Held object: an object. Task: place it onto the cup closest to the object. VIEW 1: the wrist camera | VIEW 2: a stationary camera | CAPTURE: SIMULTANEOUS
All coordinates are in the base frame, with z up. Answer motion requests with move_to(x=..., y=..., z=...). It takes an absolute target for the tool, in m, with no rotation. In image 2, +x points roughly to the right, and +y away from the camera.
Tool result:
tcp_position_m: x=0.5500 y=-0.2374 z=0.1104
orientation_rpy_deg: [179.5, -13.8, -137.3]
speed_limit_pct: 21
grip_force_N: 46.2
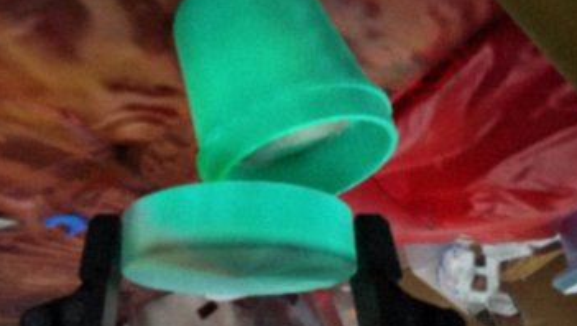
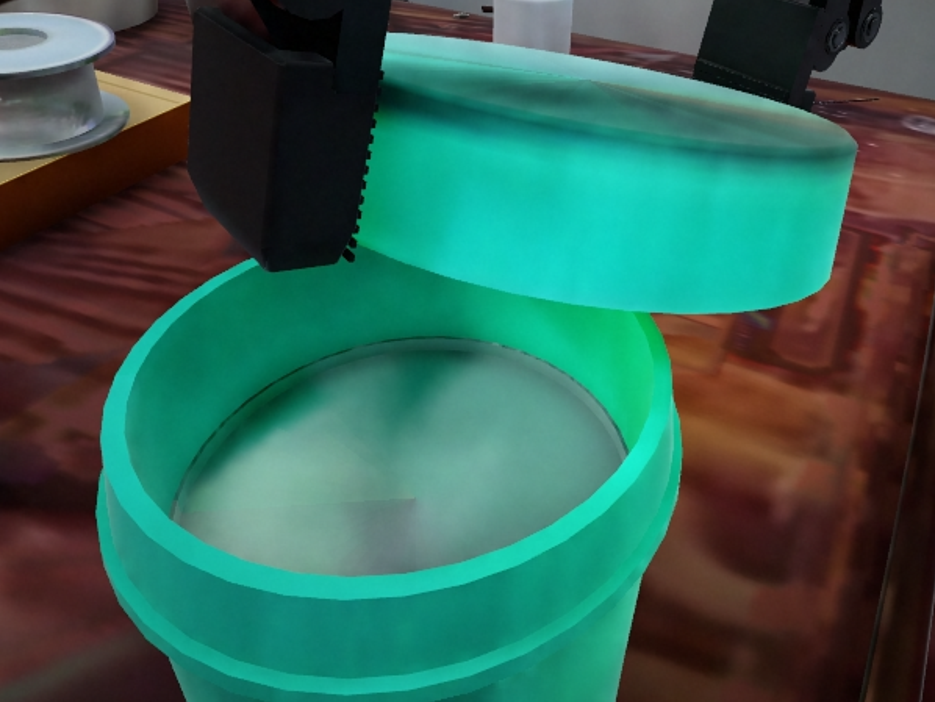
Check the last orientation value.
[179.5, -13.8, -137.3]
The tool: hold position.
move_to(x=0.5500, y=-0.2374, z=0.1104)
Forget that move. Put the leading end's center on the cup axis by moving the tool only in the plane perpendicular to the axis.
move_to(x=0.5327, y=-0.2555, z=0.1104)
